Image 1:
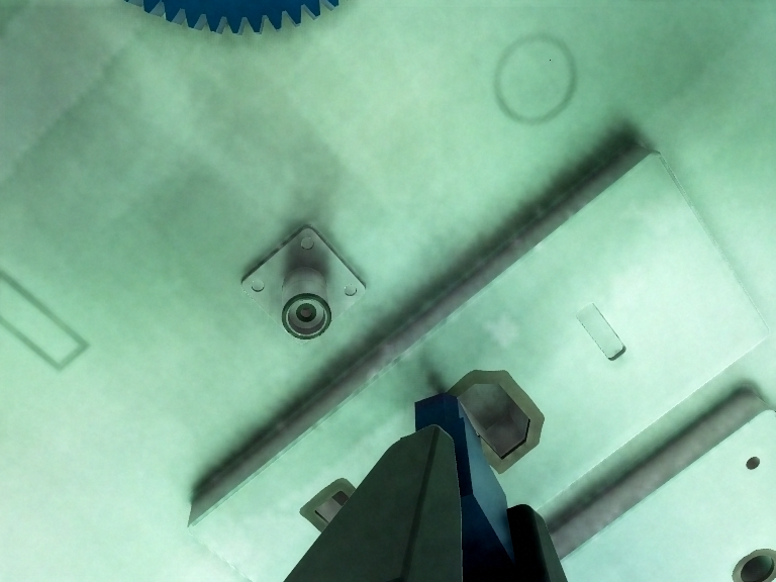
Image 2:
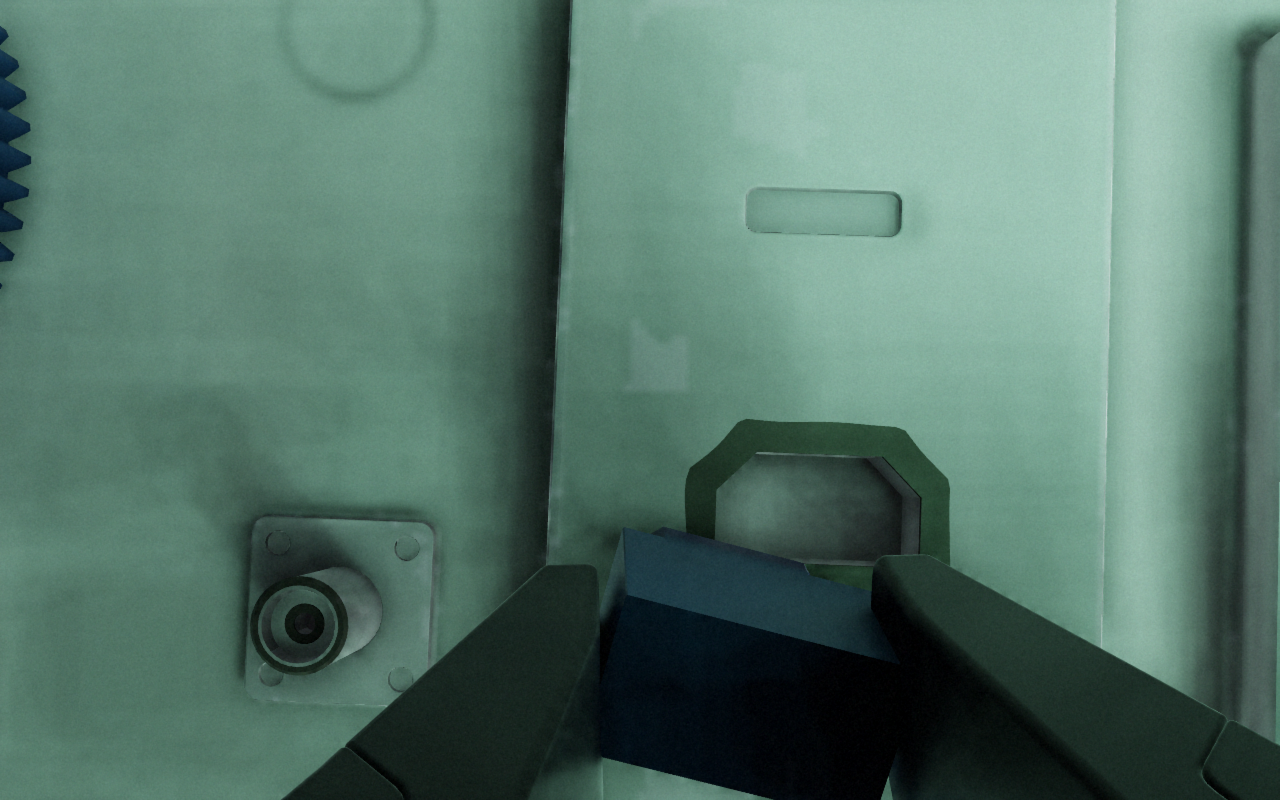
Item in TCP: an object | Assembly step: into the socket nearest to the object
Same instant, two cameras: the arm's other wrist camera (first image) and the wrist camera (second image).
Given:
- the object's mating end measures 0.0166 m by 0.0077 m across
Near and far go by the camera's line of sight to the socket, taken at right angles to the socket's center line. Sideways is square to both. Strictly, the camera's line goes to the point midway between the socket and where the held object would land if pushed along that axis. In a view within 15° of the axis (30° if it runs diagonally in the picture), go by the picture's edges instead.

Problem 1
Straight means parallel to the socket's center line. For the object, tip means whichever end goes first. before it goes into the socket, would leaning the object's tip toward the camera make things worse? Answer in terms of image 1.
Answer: yes
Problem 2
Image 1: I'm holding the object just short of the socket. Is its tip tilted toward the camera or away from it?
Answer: Toward the camera.
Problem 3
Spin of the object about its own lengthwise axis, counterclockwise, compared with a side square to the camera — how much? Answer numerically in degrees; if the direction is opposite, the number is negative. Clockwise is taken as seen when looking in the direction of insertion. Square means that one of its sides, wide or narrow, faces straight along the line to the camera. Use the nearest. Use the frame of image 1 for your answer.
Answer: 18
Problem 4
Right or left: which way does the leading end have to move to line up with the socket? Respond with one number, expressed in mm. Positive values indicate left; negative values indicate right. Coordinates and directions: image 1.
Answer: -8.8
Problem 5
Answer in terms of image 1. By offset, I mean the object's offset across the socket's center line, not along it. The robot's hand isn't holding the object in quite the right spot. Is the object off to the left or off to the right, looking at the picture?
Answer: It's off to the left.
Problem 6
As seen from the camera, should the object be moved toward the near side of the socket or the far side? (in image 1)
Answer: far
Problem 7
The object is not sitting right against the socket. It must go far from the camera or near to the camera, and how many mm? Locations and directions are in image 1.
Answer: Far from the camera, by 7.0 mm.
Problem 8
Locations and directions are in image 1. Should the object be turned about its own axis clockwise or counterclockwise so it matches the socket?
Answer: counterclockwise
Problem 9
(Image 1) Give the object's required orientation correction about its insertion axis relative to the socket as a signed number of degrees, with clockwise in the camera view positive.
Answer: -11°
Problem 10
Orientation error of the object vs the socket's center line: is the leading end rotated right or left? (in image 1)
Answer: right
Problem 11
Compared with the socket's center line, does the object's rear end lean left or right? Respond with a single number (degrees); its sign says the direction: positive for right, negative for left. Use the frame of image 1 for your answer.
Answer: -13
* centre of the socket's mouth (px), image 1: [496, 417]
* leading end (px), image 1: [450, 426]
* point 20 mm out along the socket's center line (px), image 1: [530, 477]
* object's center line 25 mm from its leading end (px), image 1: [461, 537]
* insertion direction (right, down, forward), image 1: [-0.14, -0.34, 0.93]
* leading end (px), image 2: [721, 586]
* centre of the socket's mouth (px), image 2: [820, 508]
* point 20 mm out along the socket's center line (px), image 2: [845, 513]
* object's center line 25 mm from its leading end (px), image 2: [749, 701]
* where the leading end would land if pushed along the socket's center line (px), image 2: [719, 582]
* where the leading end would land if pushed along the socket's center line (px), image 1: [443, 411]
